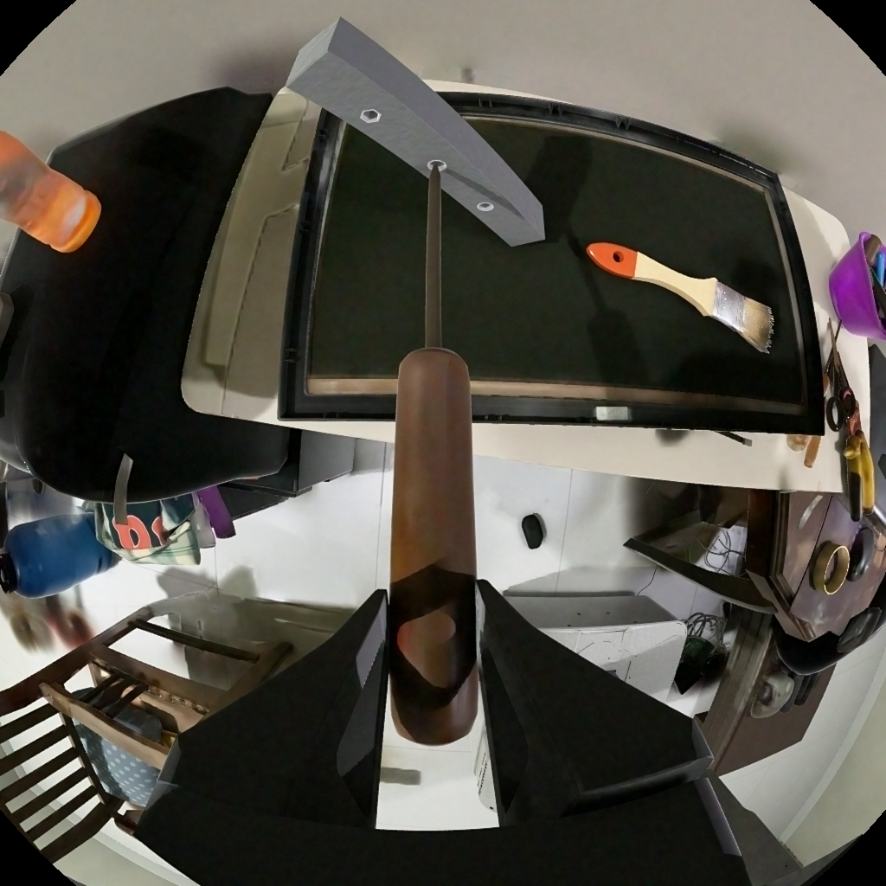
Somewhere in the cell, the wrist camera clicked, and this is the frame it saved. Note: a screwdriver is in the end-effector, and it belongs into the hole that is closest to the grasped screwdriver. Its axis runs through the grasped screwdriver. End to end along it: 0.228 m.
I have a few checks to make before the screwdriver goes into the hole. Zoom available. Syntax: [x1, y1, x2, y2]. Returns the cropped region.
[370, 120, 470, 220]
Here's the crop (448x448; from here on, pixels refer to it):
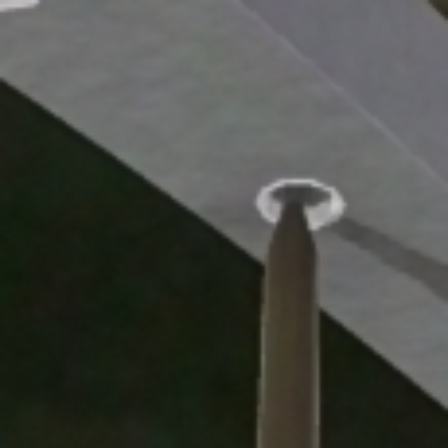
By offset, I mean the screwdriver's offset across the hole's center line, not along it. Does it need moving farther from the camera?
Yes.
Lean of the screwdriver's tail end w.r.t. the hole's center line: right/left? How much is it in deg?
Right, 1°
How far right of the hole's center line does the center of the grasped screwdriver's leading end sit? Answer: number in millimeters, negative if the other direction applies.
-0.8
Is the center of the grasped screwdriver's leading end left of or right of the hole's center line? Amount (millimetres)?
Left, 0.8 mm
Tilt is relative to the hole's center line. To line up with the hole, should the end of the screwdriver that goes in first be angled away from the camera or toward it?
toward
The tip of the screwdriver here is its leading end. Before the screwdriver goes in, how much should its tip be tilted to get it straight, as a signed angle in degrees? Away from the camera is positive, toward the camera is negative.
-15°
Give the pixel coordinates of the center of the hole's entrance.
(300, 204)
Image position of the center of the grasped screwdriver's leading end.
(292, 209)
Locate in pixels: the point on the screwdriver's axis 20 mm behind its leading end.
(291, 318)
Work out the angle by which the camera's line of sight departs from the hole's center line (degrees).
50°
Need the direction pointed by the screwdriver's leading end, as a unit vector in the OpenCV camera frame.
[0.00, -0.97, 0.26]
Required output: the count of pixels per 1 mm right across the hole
9.4
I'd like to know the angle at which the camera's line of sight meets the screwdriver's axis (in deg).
35°
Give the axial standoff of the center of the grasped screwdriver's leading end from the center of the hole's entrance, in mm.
2.0 mm
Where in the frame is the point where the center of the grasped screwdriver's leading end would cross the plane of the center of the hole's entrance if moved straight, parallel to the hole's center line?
(293, 195)
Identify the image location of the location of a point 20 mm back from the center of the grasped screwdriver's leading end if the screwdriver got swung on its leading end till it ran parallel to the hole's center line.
(286, 352)
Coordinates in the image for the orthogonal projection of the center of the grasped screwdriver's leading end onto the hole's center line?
(299, 217)
